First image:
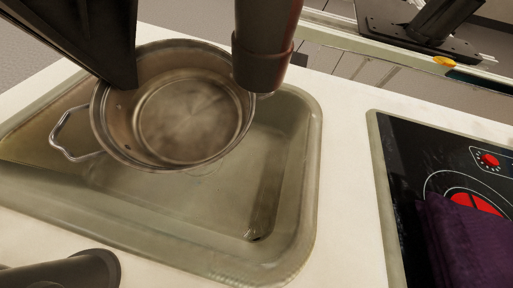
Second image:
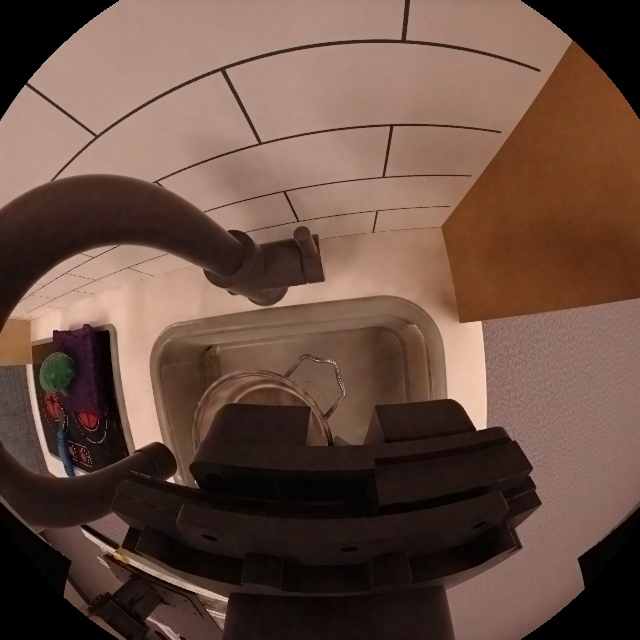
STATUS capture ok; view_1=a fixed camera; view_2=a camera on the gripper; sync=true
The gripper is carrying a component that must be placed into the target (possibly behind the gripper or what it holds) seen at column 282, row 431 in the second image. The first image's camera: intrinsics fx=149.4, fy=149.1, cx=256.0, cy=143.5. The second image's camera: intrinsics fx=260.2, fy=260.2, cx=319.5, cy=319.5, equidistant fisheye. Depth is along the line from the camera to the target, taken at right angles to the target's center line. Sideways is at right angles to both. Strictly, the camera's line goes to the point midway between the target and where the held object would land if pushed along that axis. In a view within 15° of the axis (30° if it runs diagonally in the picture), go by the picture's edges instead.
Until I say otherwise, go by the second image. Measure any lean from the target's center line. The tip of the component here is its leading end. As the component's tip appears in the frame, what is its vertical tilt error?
Tip tilted down

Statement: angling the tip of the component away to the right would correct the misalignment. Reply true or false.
false

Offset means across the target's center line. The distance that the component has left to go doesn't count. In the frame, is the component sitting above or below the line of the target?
Below

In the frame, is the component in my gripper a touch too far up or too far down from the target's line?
down

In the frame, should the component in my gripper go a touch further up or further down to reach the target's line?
up

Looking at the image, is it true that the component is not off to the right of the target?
Yes
